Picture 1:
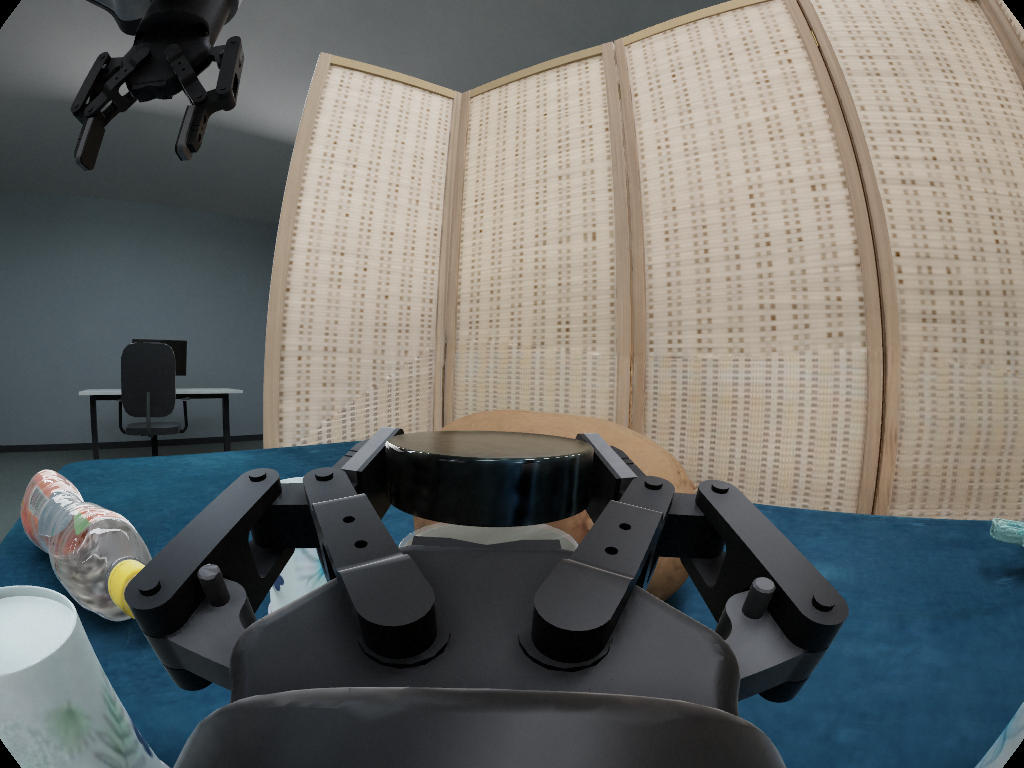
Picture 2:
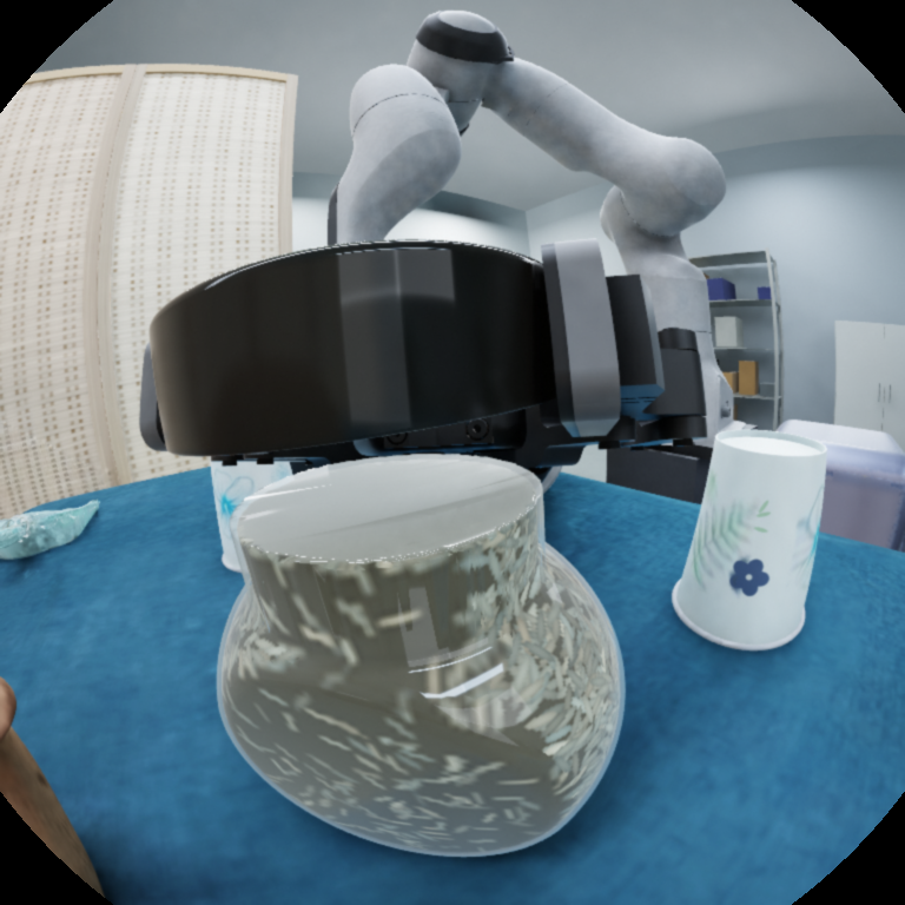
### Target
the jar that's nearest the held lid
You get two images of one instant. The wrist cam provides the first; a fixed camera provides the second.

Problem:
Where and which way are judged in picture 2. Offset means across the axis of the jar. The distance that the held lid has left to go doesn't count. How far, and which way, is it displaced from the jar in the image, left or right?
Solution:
2 mm left
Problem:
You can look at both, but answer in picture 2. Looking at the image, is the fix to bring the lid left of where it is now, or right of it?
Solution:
The fix is to bring it right.
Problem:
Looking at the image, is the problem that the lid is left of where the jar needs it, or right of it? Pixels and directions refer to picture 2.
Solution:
It's left of it.
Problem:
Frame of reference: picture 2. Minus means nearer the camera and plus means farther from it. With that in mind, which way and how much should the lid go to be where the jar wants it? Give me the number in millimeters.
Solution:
+4 mm
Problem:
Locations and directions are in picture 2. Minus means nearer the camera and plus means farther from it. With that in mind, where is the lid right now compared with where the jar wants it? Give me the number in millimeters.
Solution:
-4 mm
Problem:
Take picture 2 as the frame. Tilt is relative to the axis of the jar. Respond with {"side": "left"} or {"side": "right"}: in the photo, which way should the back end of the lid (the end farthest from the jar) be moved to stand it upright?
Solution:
{"side": "right"}
